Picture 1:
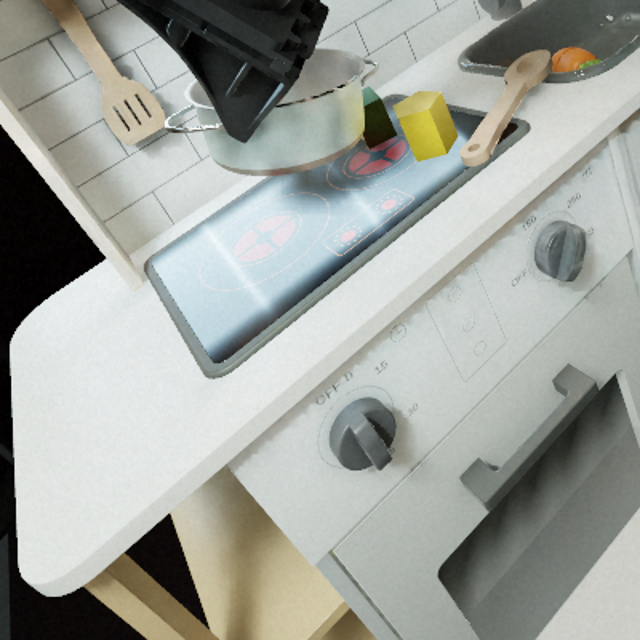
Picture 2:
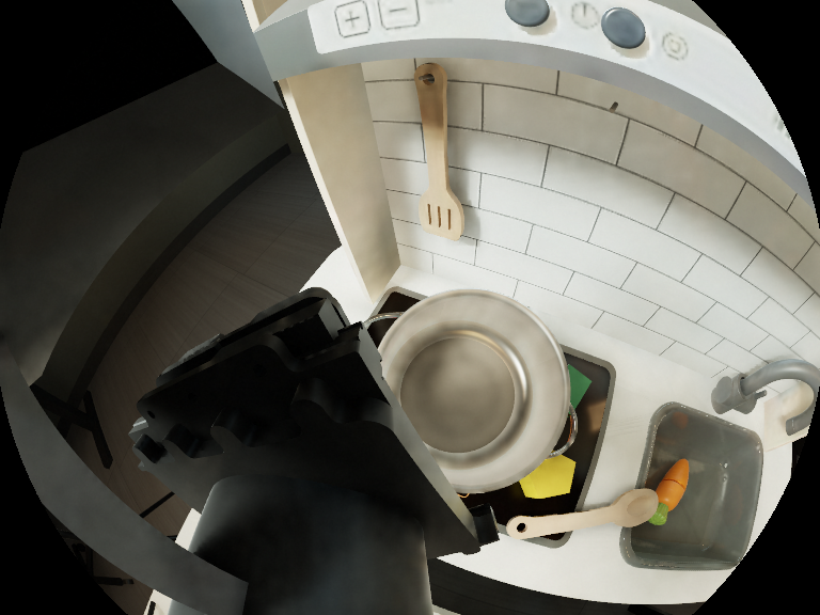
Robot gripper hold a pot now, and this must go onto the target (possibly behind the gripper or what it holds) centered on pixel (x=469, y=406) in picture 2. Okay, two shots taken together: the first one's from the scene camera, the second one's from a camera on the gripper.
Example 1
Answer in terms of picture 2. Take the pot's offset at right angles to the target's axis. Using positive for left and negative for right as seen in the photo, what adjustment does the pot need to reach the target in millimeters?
-11.2 mm
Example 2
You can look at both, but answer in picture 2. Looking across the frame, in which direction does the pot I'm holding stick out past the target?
To the left.
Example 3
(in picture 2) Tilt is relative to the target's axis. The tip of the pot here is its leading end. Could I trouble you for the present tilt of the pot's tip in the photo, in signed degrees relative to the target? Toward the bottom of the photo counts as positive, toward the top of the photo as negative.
-13°
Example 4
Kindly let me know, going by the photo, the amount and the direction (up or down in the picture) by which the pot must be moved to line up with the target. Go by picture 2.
Up, 5.1 mm
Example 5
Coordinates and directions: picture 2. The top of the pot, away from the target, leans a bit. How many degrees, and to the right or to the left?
9° to the right
